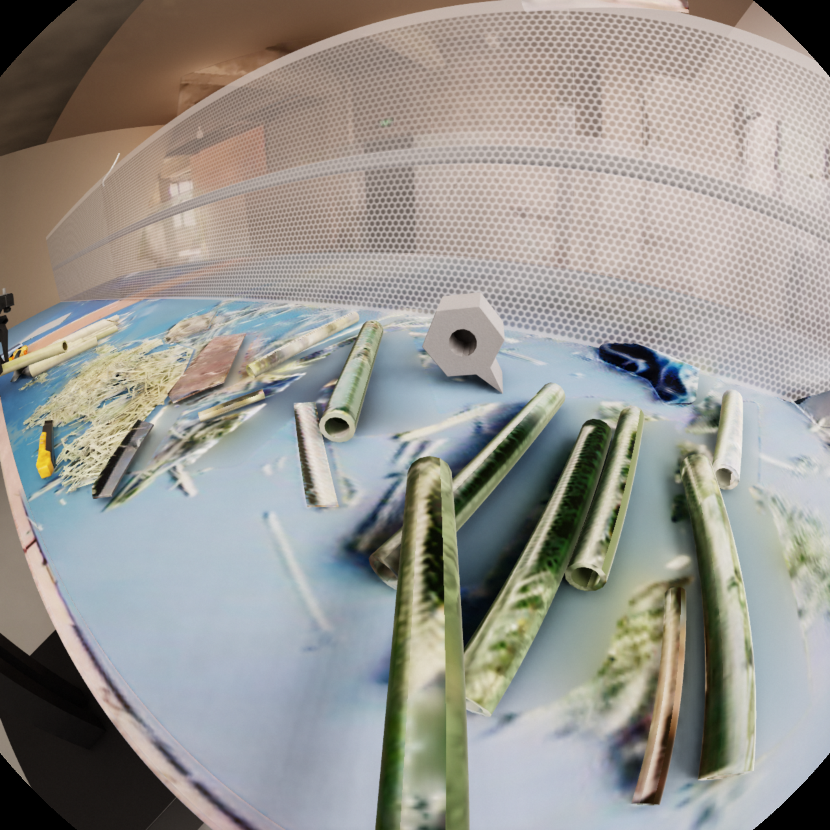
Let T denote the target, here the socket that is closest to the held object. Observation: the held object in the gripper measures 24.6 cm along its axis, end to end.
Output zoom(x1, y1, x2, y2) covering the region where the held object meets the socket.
zoom(220, 300, 580, 660)
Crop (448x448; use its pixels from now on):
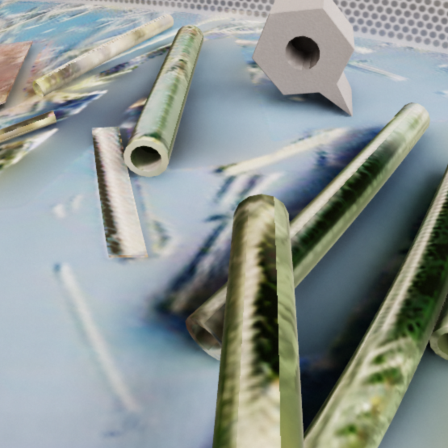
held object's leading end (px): (261, 218)
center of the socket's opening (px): (302, 53)
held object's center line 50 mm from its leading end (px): (260, 299)
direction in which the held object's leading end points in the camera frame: [0.03, -0.44, 0.90]
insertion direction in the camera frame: [0.18, -0.54, 0.82]
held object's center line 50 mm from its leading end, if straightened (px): (239, 309)

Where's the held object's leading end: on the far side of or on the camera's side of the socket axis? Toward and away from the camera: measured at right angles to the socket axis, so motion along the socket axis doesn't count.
far side

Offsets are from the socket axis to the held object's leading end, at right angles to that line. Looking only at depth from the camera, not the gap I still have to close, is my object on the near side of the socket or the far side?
It's on the far side.

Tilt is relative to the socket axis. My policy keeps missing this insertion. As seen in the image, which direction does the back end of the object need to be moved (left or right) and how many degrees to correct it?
Left, 8 degrees

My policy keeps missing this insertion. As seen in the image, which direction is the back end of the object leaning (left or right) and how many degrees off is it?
Right, 8 degrees

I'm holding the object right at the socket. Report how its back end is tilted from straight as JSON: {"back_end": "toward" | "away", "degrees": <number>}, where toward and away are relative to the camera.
{"back_end": "toward", "degrees": 8}

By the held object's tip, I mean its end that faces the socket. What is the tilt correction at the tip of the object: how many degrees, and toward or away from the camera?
8° toward the camera
